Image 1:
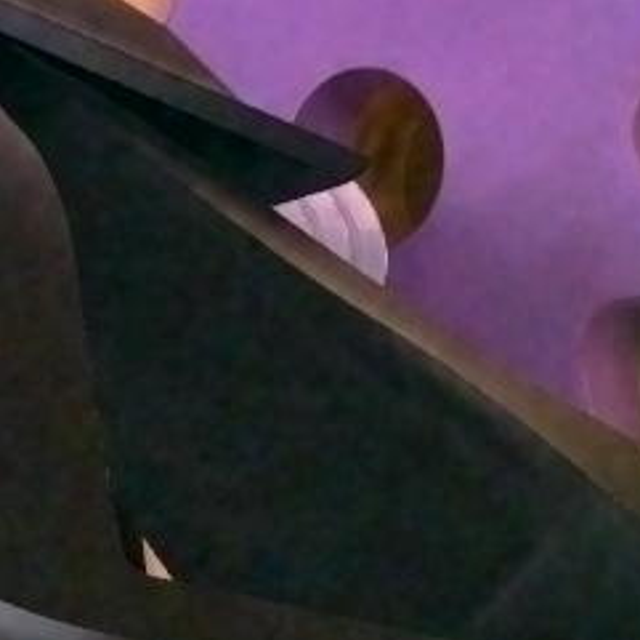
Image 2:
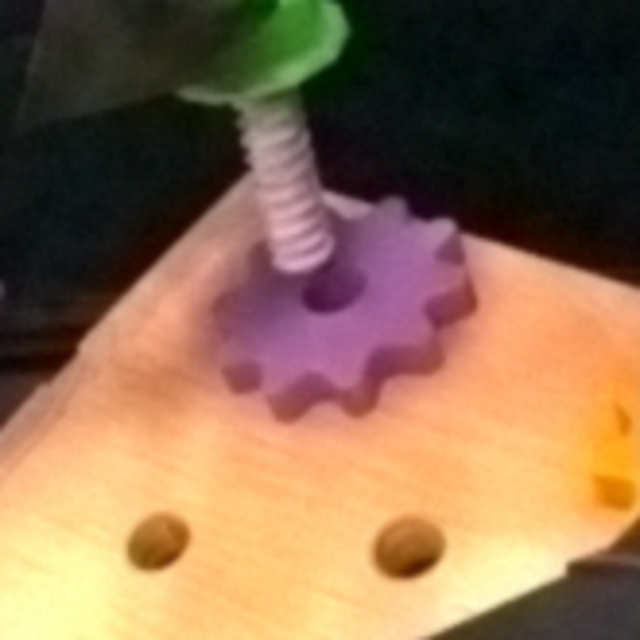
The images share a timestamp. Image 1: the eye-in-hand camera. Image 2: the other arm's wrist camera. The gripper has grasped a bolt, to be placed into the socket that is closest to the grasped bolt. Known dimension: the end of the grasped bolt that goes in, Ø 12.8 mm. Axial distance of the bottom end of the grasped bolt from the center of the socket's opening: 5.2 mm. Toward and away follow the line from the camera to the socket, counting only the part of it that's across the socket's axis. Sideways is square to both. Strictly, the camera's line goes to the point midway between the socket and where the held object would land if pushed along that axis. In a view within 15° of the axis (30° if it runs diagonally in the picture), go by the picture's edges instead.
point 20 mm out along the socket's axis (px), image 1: x=203, y=145
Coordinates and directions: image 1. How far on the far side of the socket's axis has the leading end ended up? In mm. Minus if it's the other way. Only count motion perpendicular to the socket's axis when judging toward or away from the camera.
-1.6
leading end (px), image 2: x=302, y=261
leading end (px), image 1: x=336, y=250
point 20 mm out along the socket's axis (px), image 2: x=303, y=210
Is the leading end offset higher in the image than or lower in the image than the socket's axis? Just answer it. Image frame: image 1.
lower
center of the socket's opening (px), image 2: x=334, y=288
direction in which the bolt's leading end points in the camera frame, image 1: [0.69, 0.08, 0.72]
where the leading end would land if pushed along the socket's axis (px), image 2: x=310, y=280
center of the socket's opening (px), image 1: x=361, y=160
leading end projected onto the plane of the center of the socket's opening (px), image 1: x=374, y=252
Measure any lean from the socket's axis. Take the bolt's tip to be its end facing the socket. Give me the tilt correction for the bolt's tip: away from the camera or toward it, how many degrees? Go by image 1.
Away from the camera, 6°
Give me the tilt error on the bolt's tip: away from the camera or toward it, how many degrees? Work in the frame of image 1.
Toward the camera, 6°
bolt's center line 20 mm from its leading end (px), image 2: x=280, y=176
